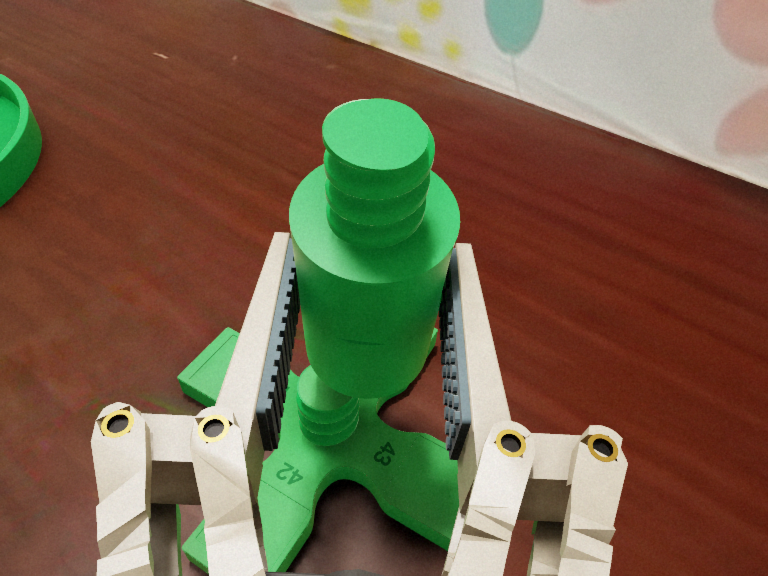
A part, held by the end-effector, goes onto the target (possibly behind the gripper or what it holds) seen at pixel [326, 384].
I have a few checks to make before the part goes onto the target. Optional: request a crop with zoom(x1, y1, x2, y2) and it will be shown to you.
zoom(150, 70, 560, 480)
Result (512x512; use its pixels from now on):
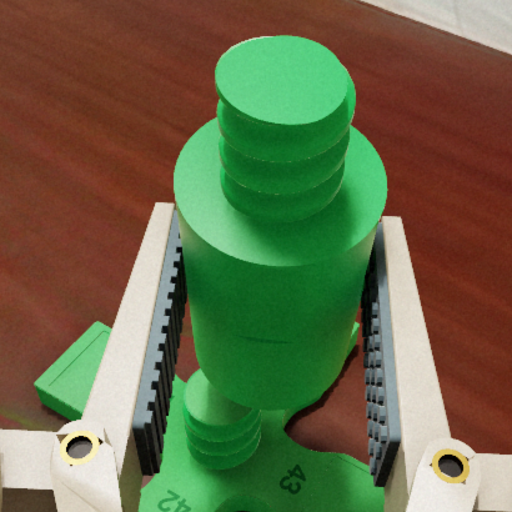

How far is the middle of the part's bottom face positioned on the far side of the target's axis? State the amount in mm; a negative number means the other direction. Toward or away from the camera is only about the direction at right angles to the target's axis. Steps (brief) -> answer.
Bottom at (271, 338), target at (220, 392)
Gap along the axis ≈ 21.1 mm
Pushed straight on, it lands at (269, 382)
Its miss has a component of 9.9 px farther from the camera
Scale that way ≈ 2.86 px/mm
Offset = 9.9 / 2.86 = 3.5 mm
Answer: 3.5

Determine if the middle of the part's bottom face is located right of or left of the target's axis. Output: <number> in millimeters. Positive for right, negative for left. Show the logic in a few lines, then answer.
Bottom at (271, 338), target at (220, 392)
Gap along the axis ≈ 21.1 mm
Pushed straight on, it lands at (269, 382)
Its miss has a component of 49.1 px right
Scale that way ≈ 3.4 px/mm
Offset = 49.1 / 3.4 = 14.4 mm
Answer: 14.4

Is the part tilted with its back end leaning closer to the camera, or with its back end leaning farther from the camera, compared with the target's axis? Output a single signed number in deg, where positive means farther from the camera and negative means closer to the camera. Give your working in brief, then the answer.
Bottom at (271, 338)
50 mm back along its center line: (278, 229)
If it were straight, that would be at (277, 202)
The difference has a component of 25.4 px closer to the camera
At about 3.08 px/mm, that's 25.4 / 3.08 = 8.2 mm
Its back end leans asin(8.2 / 50) = 9° that way, so its bottom points farther from the camera
Answer: -9

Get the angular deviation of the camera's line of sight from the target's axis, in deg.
33°
